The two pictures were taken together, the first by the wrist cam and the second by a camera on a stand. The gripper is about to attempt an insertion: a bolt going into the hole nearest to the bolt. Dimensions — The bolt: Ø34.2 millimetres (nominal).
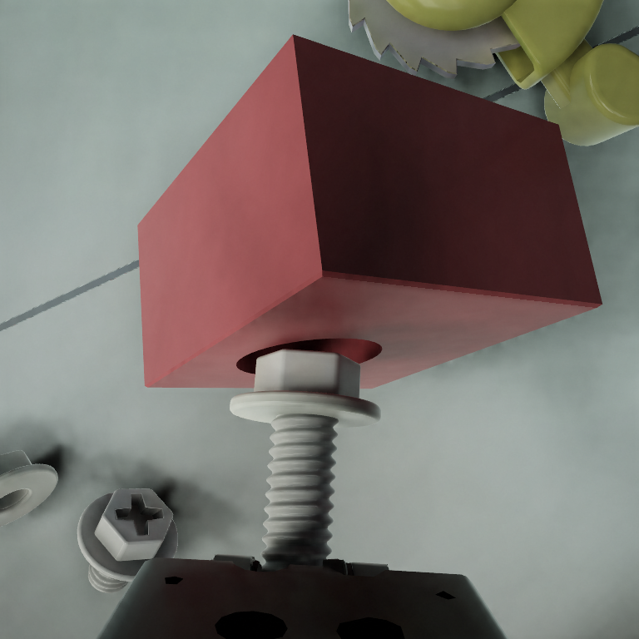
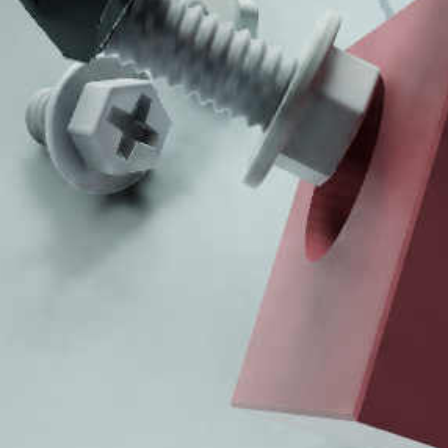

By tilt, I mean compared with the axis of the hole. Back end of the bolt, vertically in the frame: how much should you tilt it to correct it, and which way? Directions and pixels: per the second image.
7°, down

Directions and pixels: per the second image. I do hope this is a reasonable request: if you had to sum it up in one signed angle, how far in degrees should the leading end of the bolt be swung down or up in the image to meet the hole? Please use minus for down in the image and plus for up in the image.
+7°

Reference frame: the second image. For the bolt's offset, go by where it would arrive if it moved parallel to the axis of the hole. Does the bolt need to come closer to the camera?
No.

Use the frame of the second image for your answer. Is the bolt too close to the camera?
Yes.

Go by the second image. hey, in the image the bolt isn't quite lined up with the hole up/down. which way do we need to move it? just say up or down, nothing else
down

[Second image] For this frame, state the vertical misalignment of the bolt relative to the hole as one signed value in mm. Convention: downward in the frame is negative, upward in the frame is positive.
+6.7 mm

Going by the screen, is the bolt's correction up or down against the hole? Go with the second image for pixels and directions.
The correction is down on the screen.

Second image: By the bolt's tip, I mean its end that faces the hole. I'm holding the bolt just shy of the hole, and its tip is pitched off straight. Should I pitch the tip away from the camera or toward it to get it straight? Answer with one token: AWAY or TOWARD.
AWAY

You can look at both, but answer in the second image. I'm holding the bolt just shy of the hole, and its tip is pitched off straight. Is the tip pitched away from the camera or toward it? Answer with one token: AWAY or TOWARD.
TOWARD
